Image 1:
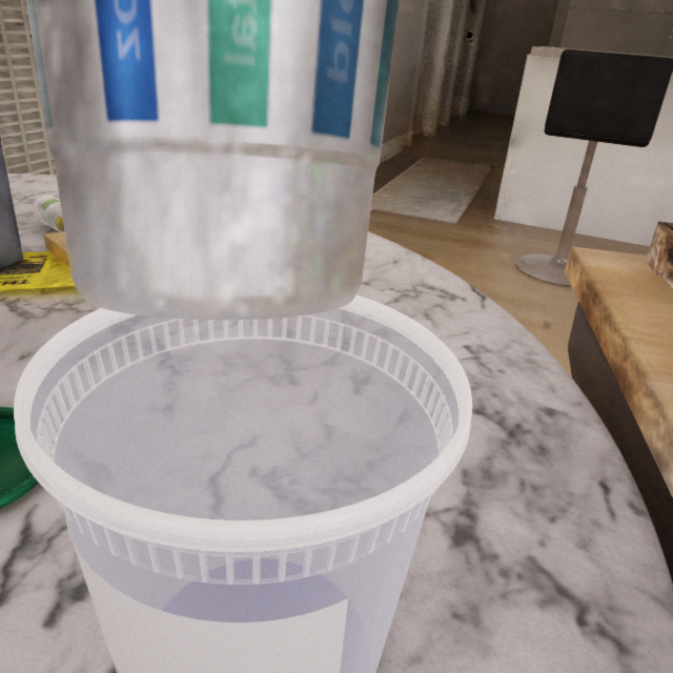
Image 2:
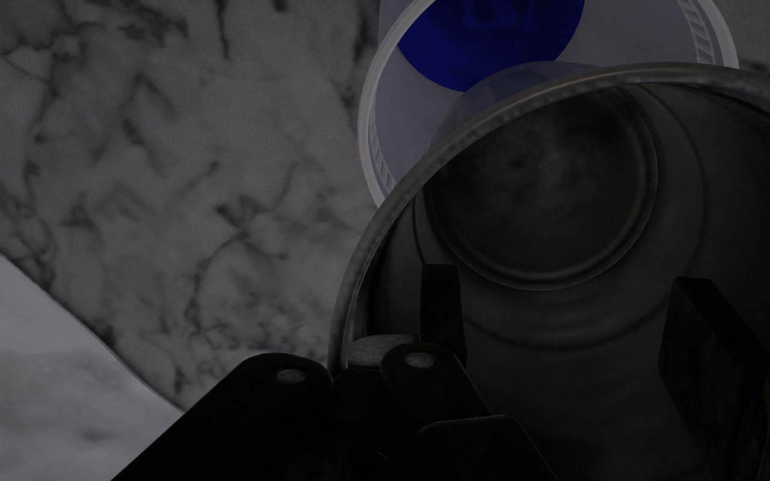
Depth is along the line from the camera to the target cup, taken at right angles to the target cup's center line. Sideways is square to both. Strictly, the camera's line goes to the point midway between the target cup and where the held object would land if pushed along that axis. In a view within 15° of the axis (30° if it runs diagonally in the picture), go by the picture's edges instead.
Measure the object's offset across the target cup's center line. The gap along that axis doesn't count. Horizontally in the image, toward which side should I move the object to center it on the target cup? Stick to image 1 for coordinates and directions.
The right.

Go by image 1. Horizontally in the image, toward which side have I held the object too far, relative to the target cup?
The left.

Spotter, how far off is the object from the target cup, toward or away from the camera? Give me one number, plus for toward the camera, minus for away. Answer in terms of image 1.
+1.1 mm

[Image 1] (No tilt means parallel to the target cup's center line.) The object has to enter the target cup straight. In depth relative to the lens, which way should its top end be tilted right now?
Toward the lens
